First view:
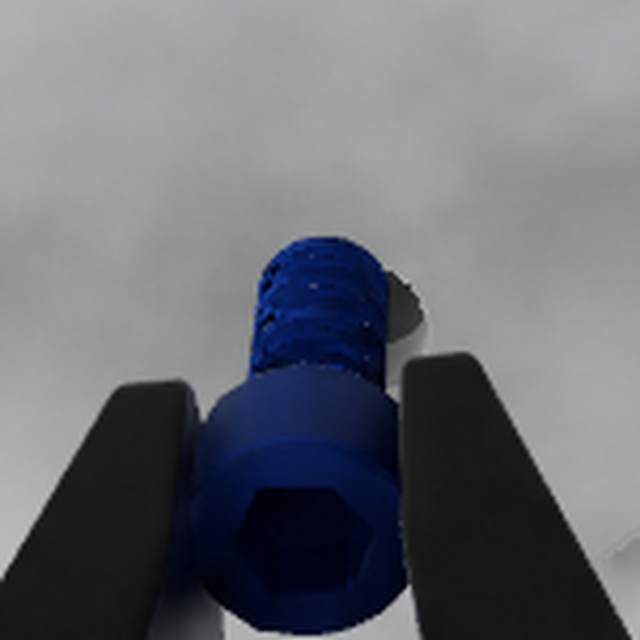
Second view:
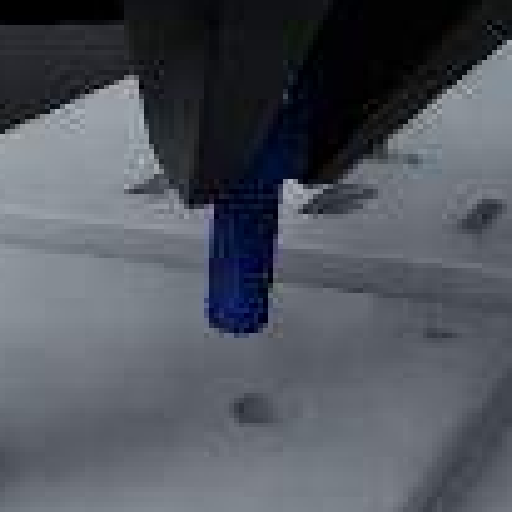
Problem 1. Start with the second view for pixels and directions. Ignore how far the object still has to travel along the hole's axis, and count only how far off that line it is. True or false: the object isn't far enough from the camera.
False
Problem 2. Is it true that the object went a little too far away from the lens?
Yes
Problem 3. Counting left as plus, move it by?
-3.5 mm
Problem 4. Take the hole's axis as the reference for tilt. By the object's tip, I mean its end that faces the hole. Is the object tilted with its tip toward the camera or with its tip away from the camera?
It's tilted 7° with its tip away from the camera.
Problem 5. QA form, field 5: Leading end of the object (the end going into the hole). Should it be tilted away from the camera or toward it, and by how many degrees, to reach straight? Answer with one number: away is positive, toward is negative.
-7°
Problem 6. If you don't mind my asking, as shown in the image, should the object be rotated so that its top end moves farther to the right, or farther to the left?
Its top end should move 6° farther to the left.
